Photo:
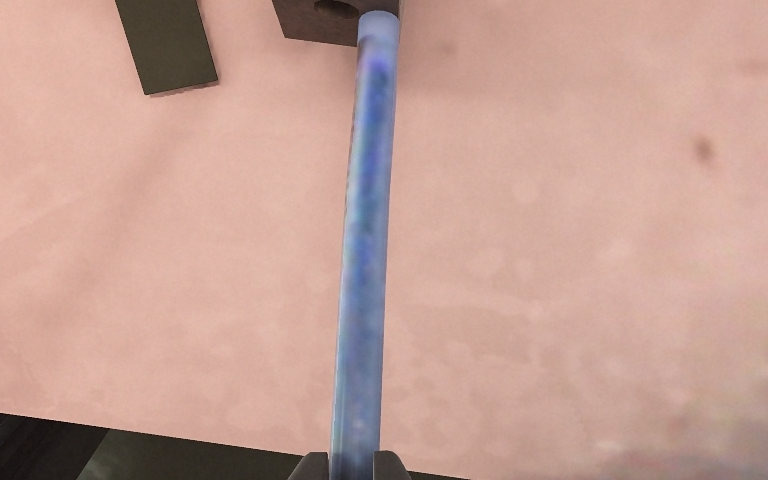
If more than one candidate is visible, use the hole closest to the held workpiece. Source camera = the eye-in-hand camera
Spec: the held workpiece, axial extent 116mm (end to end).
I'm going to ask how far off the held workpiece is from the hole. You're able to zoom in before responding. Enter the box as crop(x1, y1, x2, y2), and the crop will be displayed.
crop(280, 0, 510, 230)
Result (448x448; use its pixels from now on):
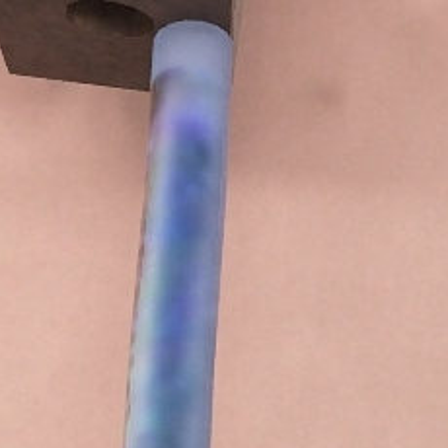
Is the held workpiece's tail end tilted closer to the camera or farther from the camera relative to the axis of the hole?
closer
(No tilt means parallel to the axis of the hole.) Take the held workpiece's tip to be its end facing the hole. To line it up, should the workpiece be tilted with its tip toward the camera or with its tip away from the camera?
Tilt it 14° with its tip toward the camera.
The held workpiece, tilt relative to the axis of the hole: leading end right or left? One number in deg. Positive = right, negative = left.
-4
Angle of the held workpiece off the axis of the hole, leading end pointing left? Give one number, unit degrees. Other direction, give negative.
+4
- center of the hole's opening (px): [109, 19]
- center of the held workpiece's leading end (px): [193, 45]
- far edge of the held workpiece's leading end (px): [189, 68]
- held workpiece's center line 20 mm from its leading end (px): [183, 232]
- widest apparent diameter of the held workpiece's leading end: 80 px
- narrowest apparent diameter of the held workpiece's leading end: 48 px
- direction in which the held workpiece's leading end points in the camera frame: [0.04, -0.94, 0.35]
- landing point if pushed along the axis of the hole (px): [195, 32]
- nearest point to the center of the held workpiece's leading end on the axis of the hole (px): [107, 31]
